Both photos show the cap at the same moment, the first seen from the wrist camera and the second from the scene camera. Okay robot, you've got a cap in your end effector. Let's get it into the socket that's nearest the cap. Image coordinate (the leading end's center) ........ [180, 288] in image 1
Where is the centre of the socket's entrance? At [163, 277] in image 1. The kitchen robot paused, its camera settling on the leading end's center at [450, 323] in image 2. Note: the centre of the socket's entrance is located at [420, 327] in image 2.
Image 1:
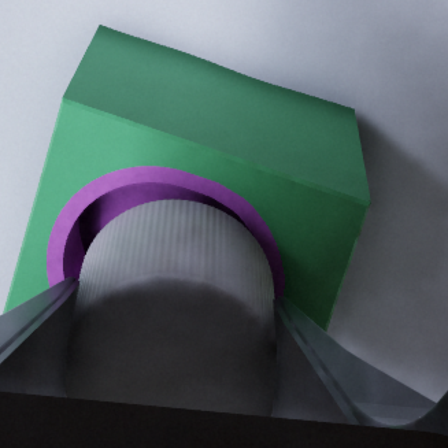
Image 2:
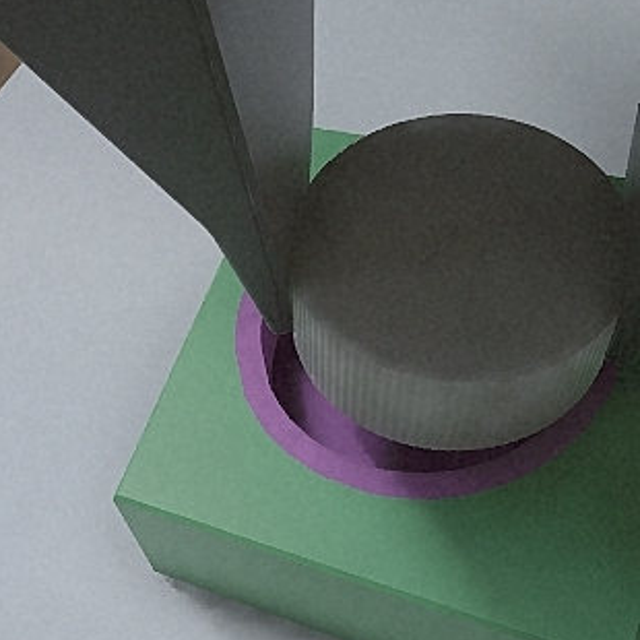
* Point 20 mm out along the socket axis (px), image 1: [144, 377]
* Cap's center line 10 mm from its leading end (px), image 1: [177, 336]
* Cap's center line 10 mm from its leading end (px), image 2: [457, 280]
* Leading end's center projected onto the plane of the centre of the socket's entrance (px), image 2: [450, 330]
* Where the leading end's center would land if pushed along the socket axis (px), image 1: [181, 281]
